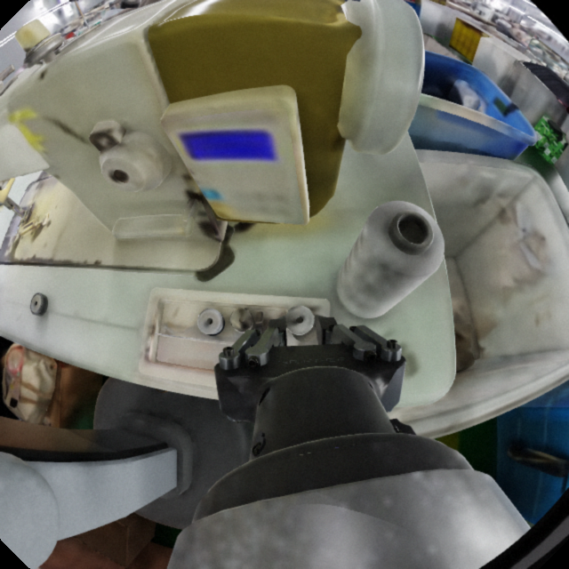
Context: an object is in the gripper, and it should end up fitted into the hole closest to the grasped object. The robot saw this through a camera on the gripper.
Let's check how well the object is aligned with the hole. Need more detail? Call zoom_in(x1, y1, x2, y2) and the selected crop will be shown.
zoom_in(250, 270, 350, 370)
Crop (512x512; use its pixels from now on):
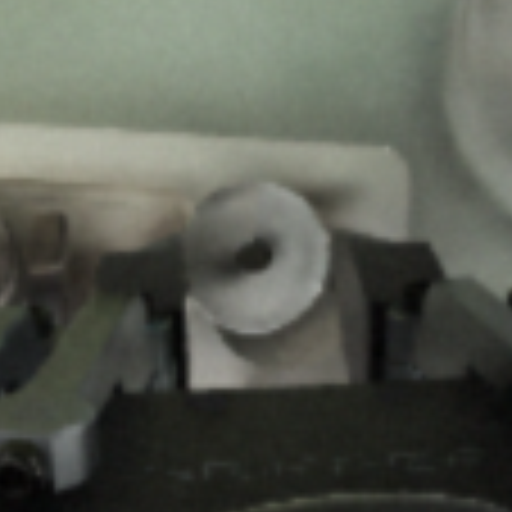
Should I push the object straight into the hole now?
No. Swing the object's top 6° toward the top of the picture, pivoting on its lower end. Move the object 6 mm to the right and 5 mm toward the bottom of the picture. Then slide it straight in.
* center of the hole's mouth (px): [282, 292]
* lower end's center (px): [251, 261]
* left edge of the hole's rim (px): [205, 293]
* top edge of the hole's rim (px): [281, 216]
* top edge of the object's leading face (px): [250, 189]
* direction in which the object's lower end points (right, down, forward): [0.01, 0.23, 0.97]
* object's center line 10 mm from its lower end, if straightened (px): [253, 250]
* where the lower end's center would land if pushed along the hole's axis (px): [251, 263]
